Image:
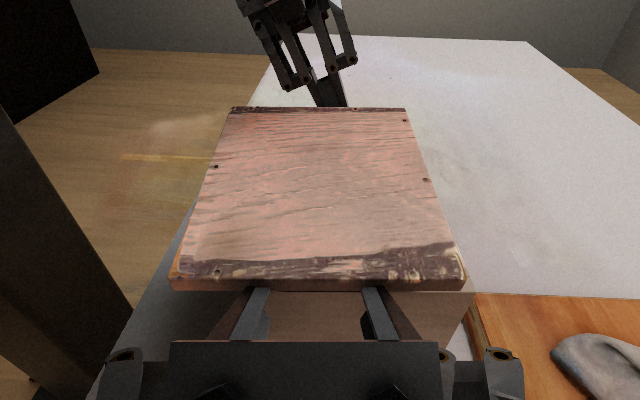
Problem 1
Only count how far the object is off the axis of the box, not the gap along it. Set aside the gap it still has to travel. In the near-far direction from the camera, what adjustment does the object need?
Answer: Move it farther from the camera.

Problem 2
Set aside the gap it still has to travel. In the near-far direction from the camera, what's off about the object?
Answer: It's too near the camera.

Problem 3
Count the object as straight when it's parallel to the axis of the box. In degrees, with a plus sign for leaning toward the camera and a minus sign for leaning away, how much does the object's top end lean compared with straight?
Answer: +4.0°

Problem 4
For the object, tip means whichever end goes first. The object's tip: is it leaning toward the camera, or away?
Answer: away

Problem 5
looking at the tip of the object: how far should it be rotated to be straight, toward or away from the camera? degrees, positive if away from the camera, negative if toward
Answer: -4.0°

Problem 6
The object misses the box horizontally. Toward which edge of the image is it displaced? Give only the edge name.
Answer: left
